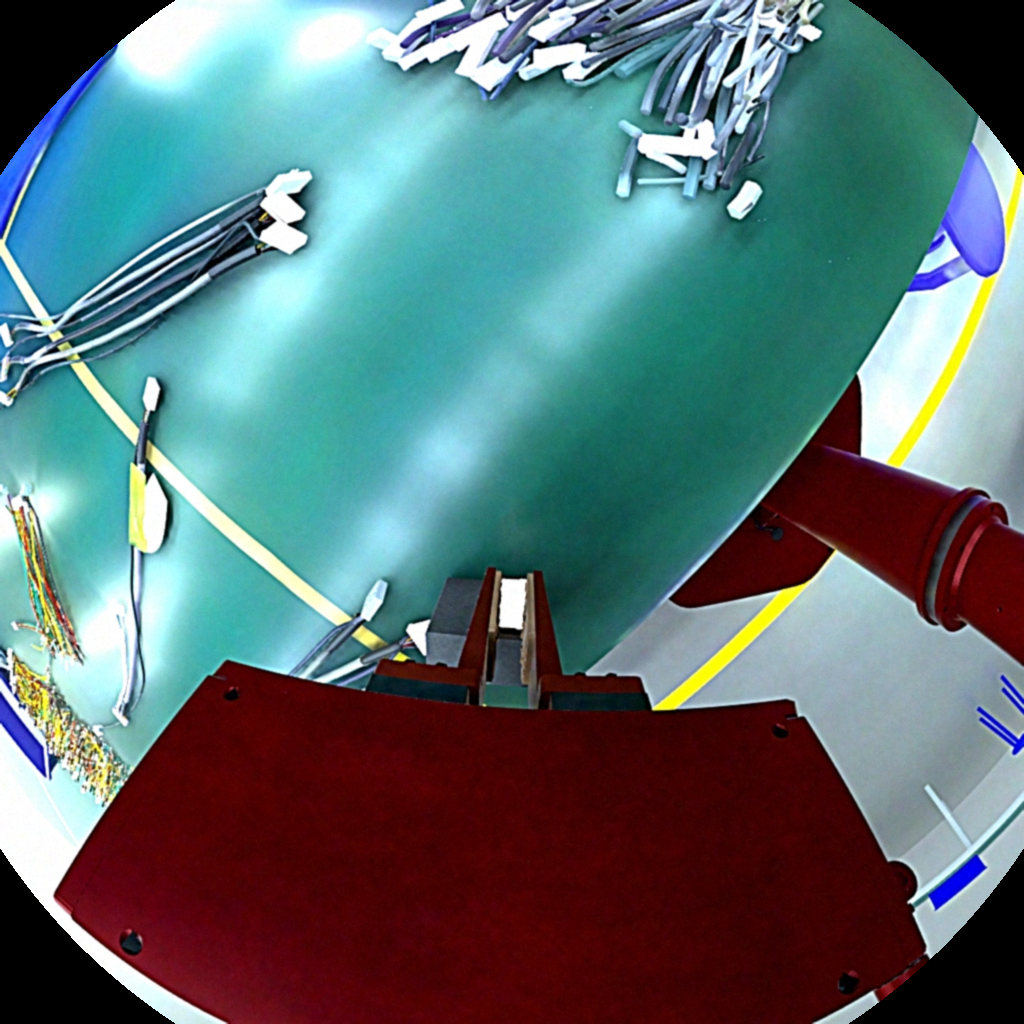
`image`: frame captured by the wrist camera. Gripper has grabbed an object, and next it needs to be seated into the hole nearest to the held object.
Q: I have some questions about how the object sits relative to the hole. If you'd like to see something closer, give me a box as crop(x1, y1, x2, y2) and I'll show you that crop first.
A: crop(470, 570, 570, 670)
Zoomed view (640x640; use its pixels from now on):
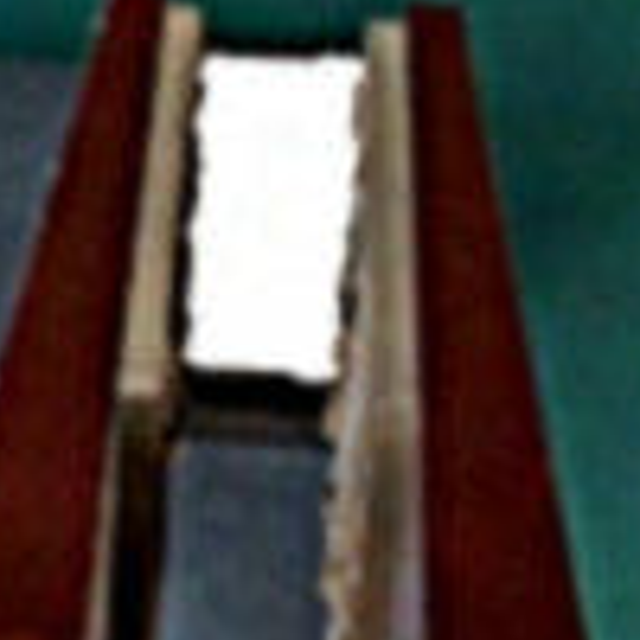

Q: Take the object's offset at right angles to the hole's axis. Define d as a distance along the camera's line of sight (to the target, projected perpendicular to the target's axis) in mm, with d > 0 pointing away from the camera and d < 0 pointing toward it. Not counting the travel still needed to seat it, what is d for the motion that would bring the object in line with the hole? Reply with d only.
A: -2

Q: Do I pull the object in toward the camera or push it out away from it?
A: Pull it in toward the camera, 2 mm.

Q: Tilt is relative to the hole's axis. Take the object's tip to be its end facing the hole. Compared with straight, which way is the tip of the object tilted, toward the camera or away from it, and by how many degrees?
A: Away from the camera, 4°

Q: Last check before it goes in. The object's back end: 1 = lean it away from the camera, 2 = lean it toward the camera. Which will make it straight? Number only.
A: 1

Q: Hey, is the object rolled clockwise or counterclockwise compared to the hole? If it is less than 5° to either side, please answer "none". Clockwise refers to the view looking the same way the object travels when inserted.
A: none

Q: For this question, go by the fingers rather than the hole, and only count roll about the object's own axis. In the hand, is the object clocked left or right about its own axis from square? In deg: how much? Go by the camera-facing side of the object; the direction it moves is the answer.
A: 1° right
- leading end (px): (258, 351)
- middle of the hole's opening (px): (289, 380)
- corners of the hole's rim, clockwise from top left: (196, 341), (385, 355), (386, 420), (188, 406)
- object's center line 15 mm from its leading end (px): (274, 153)
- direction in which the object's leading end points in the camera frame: [-0.07, 0.93, 0.36]
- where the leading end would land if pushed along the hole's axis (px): (257, 360)
